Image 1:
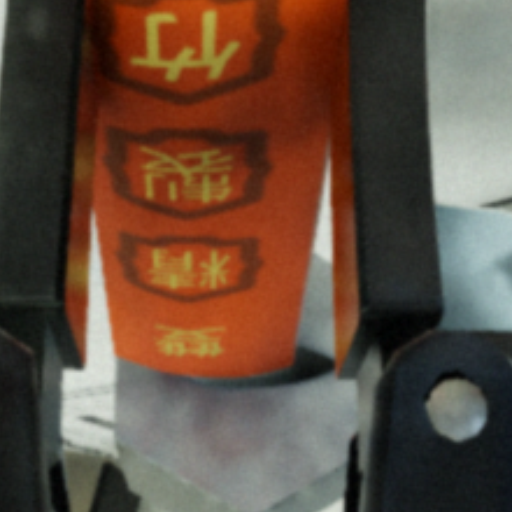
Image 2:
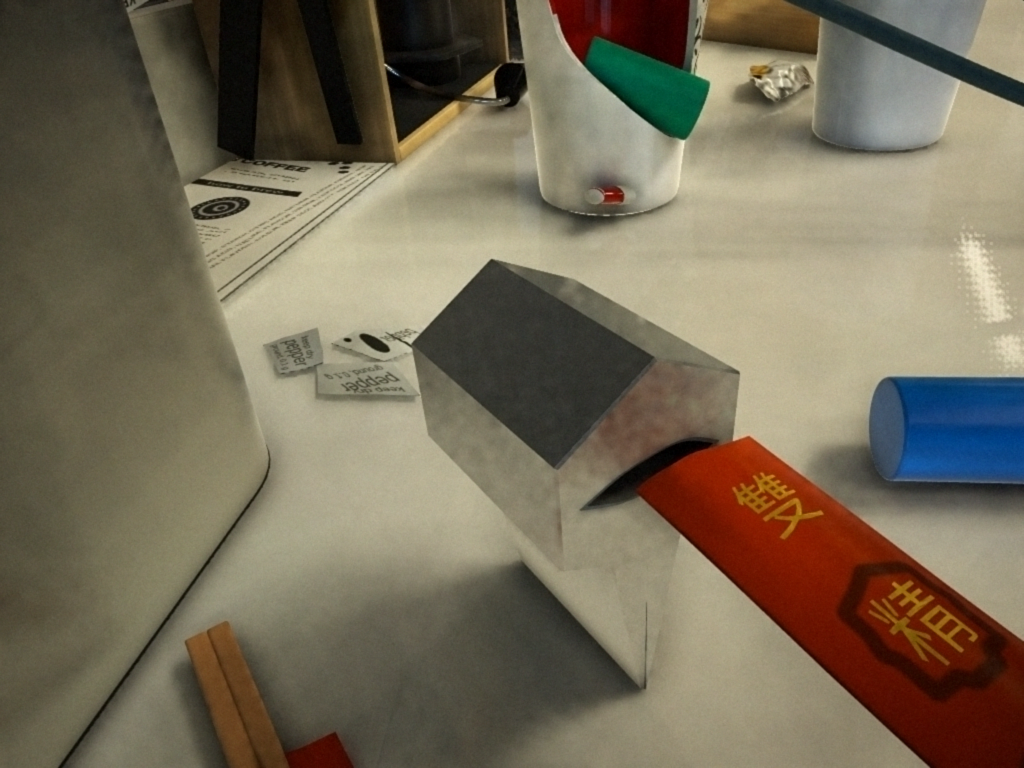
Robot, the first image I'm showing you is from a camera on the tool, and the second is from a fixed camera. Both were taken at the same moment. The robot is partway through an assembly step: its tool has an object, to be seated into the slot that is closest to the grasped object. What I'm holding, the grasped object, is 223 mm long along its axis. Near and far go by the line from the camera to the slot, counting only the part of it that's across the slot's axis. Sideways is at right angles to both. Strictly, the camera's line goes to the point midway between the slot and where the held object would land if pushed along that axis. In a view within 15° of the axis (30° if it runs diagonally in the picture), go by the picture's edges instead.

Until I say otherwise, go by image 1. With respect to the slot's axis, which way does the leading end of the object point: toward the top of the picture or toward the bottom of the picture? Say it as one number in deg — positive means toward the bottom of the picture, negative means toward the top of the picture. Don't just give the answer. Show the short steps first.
Leading end at [203, 362]
50 mm back along its center line: [206, 224]
If it were straight, that would be at [203, 265]
The difference has a component of 41.5 px toward the top of the picture
At about 7.92 px/mm, that's 41.5 / 7.92 = 5.2 mm
Its back end leans asin(5.2 / 50) = 6° that way, so its leading end points toward the bottom of the picture
=> 6

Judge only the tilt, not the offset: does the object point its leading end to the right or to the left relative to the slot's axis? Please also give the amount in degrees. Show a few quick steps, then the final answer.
Leading end at [203, 362]
50 mm back along its center line: [206, 224]
If it were straight, that would be at [203, 265]
The difference has a component of 3.7 px to the right
At about 8.32 px/mm, that's 3.7 / 8.32 = 0.4 mm
Its back end leans asin(0.4 / 50) = 0° that way
=> 0 degrees

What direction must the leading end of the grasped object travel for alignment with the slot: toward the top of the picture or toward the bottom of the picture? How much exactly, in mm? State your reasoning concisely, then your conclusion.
Leading end at [203, 362], slot at [249, 362]
Gap along the axis ≈ 2.3 mm
Pushed straight in, it lands at [203, 365]
Its miss has a component of 2.8 px toward the bottom of the picture
Scale that way ≈ 6.44 px/mm
Offset = 2.8 / 6.44 = 0.4 mm
=> up, 0.4 mm
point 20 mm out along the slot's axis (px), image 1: [253, 329]
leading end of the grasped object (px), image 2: [692, 459]
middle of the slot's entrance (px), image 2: [653, 471]
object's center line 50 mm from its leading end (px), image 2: [957, 681]
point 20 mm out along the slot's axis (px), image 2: [741, 538]
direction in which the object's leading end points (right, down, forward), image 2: [-0.55, -0.53, 0.65]
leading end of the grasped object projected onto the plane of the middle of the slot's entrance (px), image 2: [682, 453]

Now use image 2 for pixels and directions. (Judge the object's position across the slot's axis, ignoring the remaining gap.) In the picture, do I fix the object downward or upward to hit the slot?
Fix it downward in the picture.

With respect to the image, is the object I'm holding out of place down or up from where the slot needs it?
up
